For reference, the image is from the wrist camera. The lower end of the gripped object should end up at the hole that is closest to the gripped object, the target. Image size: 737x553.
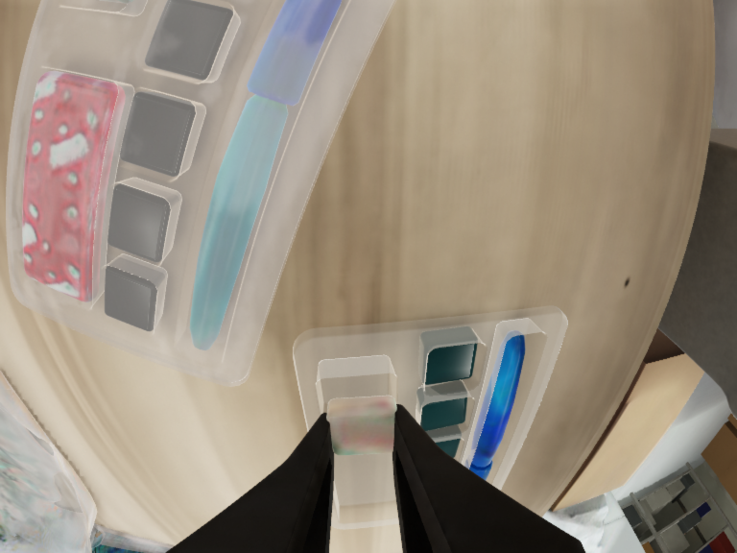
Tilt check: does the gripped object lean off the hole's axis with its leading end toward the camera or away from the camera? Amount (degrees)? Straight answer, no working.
Away, 6°
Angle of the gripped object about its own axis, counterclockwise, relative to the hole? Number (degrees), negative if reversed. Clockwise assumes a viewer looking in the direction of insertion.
+2
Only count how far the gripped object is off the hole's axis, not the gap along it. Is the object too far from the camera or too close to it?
Too close to the camera, by 10 mm.
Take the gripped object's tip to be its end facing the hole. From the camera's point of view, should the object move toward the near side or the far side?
Toward the far side.
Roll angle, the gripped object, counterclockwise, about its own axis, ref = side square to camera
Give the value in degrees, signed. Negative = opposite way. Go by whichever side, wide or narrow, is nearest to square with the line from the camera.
+3
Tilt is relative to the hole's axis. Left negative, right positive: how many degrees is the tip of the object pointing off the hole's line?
4°
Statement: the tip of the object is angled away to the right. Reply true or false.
true
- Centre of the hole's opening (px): [357, 403]
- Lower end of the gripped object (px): [363, 415]
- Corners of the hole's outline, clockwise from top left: [314, 379], [398, 372], [395, 422], [322, 428]
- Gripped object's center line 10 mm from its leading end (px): [363, 437]
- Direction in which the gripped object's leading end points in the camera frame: [-0.03, -0.35, 0.93]
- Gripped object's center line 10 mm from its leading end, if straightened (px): [366, 439]
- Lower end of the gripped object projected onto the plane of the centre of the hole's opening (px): [359, 384]
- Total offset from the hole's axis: 10 mm
